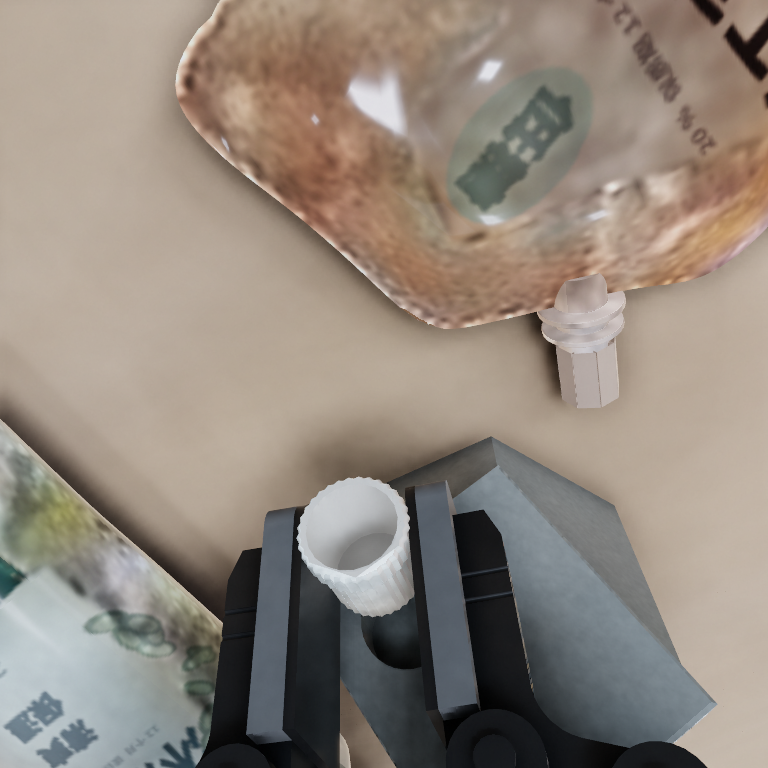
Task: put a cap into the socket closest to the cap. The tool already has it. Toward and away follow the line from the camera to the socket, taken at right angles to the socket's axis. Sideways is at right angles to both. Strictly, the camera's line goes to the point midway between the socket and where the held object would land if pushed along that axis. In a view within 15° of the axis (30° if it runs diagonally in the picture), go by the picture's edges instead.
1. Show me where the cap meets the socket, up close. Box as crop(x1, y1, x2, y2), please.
crop(290, 510, 540, 760)
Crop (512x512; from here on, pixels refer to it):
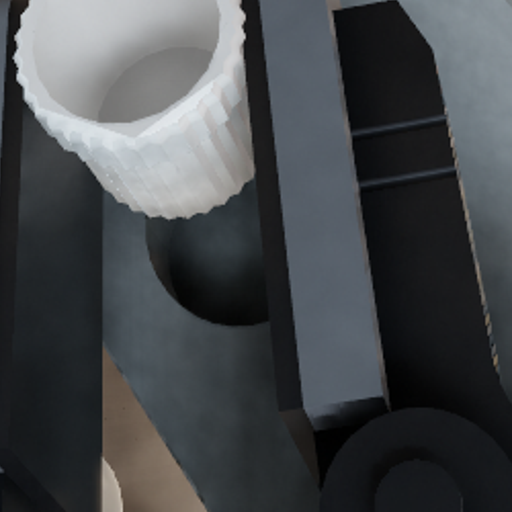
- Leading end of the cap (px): (181, 130)
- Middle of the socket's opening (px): (238, 226)
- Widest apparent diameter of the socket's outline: 196 px
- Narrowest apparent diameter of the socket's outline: 187 px
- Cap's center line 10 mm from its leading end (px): (152, 78)
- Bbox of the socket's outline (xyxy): [145, 131, 333, 326]
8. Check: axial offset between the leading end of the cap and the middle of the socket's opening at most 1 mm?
No
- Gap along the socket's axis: 15.6 mm
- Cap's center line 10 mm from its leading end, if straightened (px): (157, 90)
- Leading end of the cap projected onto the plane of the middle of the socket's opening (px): (213, 183)
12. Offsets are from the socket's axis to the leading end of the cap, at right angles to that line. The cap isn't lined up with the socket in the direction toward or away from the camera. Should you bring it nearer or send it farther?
Nearer
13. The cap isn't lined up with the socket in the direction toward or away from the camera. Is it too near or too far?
Too far
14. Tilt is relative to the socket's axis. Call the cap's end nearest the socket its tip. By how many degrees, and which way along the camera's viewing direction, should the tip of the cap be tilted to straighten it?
7° away from the camera
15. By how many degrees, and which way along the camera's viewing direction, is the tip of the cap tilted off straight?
7° toward the camera
